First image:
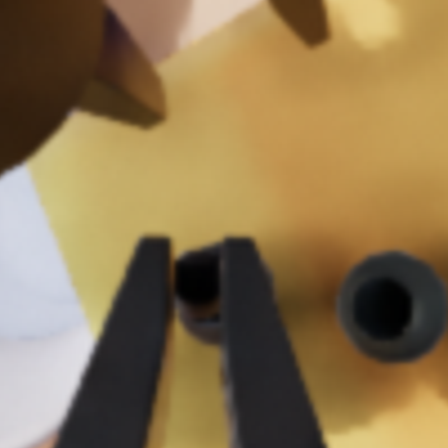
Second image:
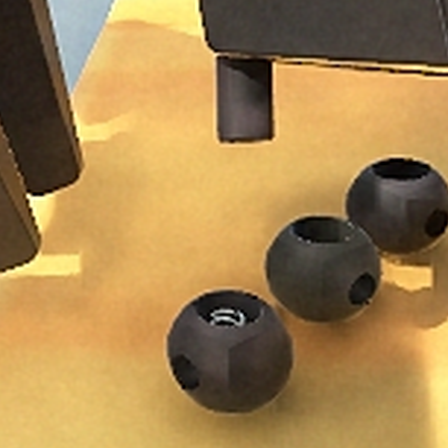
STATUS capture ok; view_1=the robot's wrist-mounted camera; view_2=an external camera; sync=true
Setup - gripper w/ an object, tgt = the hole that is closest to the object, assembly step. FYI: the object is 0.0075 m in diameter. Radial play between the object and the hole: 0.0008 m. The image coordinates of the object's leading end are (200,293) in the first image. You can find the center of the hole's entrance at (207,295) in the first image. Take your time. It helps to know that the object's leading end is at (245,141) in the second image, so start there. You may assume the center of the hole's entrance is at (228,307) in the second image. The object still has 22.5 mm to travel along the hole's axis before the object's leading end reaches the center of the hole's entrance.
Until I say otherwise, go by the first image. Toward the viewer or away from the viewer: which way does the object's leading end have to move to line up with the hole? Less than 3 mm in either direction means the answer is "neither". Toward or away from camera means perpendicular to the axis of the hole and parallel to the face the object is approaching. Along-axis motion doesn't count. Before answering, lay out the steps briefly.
The first image: leading end at (200,293), hole at (207,295)
The second image: leading end at (245,141), hole at (228,307)
Let g be the gap along the axis, d the offset away from the first image's camera, and s the offset downward in the first image
s ≈ -0.5 mm
In the first image it looks 1.0 mm out along the axis: 0.4 g + 0.92 d = 1.0
In the second image it looks 23.4 mm out along the axis: 0.86 g - 0.47 d - 0.2 s = 23.4
Solving: g = 22.4 mm, d = -8.6 mm
Final answer: Away
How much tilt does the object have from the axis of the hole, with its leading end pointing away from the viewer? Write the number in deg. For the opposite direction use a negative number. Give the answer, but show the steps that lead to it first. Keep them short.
Leading end at (200,293)
10 mm back along its center line: (198,280)
If it were straight, that would be at (170,295)
The difference has a component of 26.1 px toward the viewer
At about 6.8 px/mm, that's 26.1 / 6.8 = 3.8 mm
Its rear end leans asin(3.8 / 10) = 22° that way, so its leading end points away from the viewer
Final answer: 22
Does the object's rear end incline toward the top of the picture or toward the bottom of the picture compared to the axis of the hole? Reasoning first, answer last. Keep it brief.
Leading end at (200,293)
10 mm back along its center line: (198,280)
If it were straight, that would be at (170,295)
The difference has a component of 13.0 px toward the top of the picture
At about 7.6 px/mm, that's 13.0 / 7.6 = 1.7 mm
Its rear end leans asin(1.7 / 10) = 10° that way, so its leading end points toward the bottom of the picture
Final answer: Up
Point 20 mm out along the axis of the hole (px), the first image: (154,300)
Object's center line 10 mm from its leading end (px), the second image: (243,71)
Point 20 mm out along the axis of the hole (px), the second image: (225,181)
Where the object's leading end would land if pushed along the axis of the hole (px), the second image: (247,280)
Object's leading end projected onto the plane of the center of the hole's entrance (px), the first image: (255,289)
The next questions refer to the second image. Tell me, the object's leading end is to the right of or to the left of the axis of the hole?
Right
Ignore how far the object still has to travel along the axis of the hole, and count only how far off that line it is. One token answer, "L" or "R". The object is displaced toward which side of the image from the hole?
R
